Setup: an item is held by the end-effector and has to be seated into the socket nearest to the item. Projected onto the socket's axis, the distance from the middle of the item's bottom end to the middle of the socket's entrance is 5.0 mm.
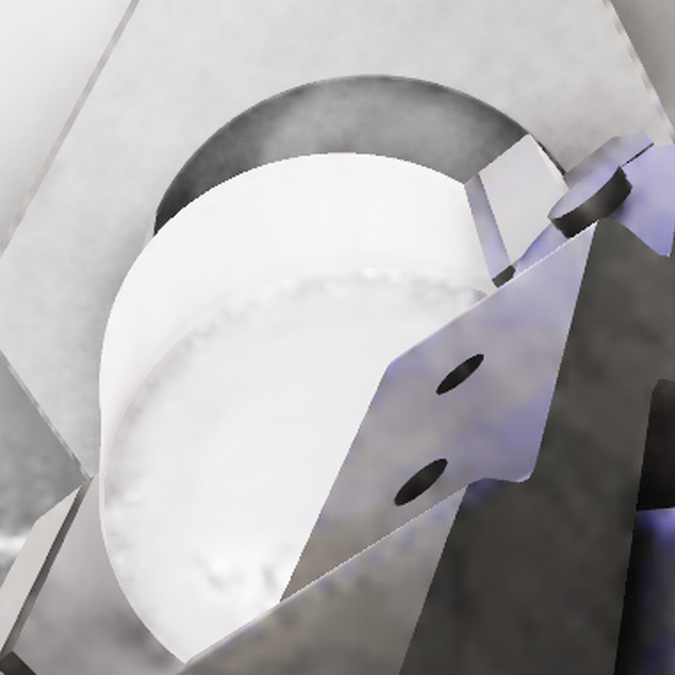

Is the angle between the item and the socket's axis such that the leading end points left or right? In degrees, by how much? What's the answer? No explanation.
left, 4°
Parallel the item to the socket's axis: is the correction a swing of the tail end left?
yes
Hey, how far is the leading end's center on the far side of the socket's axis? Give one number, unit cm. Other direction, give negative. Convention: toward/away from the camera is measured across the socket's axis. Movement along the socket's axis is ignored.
+0.43
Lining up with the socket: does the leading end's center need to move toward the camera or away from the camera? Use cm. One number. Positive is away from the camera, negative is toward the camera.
-0.43
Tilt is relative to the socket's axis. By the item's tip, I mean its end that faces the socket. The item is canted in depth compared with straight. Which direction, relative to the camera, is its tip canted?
Toward the camera
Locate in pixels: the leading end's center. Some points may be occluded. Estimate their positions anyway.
(340, 378)
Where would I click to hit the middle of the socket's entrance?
(375, 312)
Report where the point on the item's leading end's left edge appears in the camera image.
(101, 395)
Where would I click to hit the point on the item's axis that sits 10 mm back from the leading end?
(349, 429)
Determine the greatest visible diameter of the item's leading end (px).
468 px
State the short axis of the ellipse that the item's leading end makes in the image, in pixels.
423 px
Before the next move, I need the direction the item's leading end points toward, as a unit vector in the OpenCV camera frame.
[-0.16, -0.45, 0.88]
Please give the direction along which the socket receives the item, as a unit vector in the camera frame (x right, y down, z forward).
[-0.10, -0.37, 0.92]
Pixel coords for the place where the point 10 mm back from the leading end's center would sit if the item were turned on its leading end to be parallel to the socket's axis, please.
(341, 420)
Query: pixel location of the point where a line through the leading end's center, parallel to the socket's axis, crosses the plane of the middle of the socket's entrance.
(340, 359)
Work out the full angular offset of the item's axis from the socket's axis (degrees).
6°
